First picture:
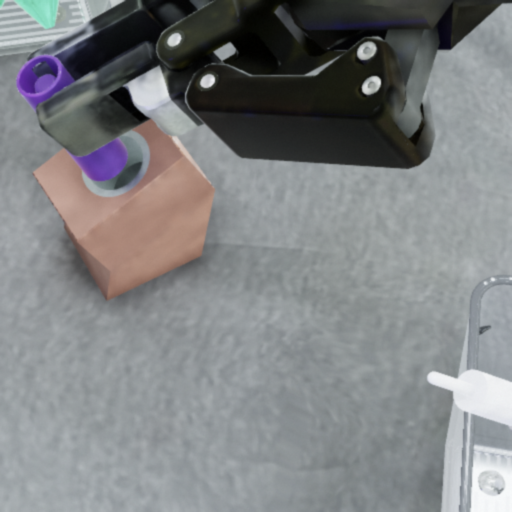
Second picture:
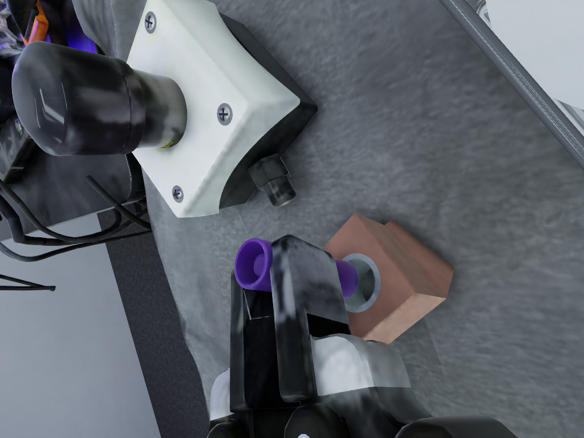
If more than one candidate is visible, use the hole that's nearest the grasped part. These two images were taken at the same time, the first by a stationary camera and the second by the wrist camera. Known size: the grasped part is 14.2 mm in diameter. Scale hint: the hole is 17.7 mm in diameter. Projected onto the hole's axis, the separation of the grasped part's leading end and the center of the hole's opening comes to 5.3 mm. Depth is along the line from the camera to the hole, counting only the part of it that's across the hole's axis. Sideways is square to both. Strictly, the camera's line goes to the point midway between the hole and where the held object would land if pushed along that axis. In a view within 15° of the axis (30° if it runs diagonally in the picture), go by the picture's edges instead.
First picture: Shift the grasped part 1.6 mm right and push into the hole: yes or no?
No. Tilt the grasped part's tail end 4° left and 3° to the near side, pivoting on its leading end. Then make that move, and guide it straight in.
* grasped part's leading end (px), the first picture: [105, 160]
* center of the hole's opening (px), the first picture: [115, 162]
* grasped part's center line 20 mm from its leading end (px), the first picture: [76, 124]
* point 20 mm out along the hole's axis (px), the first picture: [85, 132]
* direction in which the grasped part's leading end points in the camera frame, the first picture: [0.34, 0.47, 0.81]
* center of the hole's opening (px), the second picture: [354, 282]
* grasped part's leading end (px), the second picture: [341, 279]
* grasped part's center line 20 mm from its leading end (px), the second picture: [307, 273]
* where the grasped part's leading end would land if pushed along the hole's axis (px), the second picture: [350, 281]
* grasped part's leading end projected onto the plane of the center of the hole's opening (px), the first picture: [113, 168]
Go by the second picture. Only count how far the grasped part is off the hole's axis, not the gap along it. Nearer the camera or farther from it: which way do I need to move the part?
Nearer the camera.
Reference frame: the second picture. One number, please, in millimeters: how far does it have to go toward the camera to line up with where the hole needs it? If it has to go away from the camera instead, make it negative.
+1.9 mm
